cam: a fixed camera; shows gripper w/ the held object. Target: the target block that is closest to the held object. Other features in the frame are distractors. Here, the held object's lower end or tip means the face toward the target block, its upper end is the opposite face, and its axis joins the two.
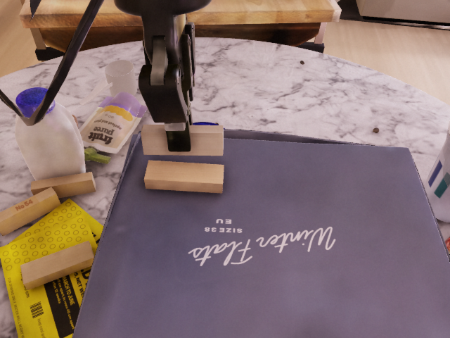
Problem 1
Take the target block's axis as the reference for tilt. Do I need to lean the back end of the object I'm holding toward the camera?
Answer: Yes.

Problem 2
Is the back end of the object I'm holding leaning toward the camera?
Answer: No.

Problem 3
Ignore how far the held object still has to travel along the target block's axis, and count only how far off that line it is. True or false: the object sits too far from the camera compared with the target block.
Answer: True
